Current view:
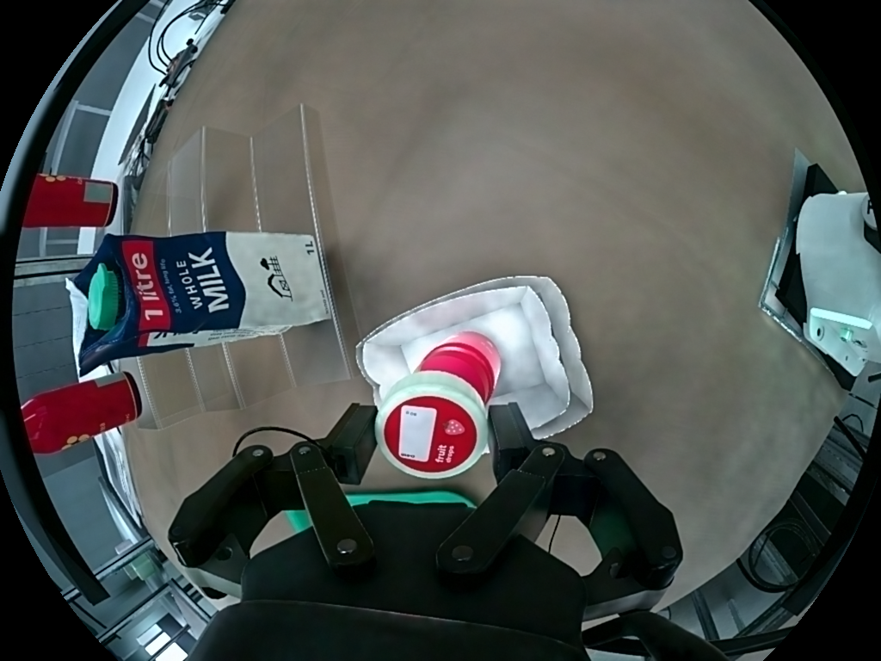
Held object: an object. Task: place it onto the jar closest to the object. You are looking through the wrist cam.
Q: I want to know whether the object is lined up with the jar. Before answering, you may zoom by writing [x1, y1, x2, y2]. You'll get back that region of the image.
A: [340, 310, 540, 510]
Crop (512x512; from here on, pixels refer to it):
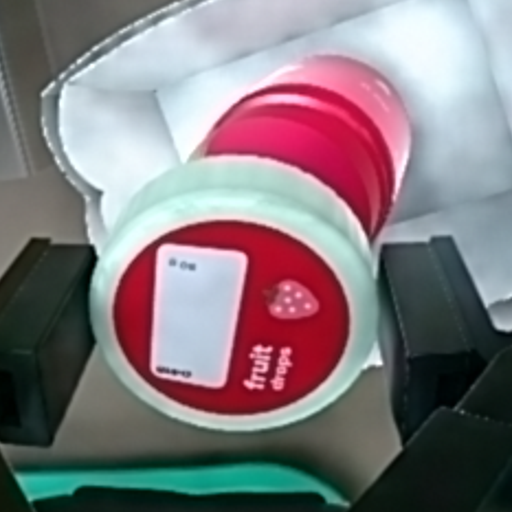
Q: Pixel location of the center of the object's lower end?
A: (237, 278)
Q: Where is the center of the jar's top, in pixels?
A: (270, 216)
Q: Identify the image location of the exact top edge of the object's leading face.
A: (235, 154)
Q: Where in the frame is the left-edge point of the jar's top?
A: (173, 206)
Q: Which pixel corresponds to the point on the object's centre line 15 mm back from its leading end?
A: (232, 318)
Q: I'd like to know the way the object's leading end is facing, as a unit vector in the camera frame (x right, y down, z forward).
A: [0.04, -0.25, 0.97]
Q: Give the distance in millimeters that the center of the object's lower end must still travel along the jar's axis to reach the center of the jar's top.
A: 26.2 mm
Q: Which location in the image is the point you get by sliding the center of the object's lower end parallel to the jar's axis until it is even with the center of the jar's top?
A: (268, 233)
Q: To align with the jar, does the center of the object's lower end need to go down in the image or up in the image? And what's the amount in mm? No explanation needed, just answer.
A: Up, 4.5 mm
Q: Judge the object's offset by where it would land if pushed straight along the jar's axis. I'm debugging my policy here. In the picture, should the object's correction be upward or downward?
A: Upward
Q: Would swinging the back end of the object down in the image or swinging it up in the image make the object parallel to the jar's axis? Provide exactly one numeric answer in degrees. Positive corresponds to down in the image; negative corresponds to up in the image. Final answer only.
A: -6
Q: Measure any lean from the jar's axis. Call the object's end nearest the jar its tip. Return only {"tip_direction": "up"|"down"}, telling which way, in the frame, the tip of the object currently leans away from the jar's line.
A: {"tip_direction": "up"}
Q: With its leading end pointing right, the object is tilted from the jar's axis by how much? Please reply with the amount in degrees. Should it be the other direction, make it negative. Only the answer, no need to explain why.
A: -12
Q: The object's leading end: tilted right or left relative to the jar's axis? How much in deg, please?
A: Left, 12°
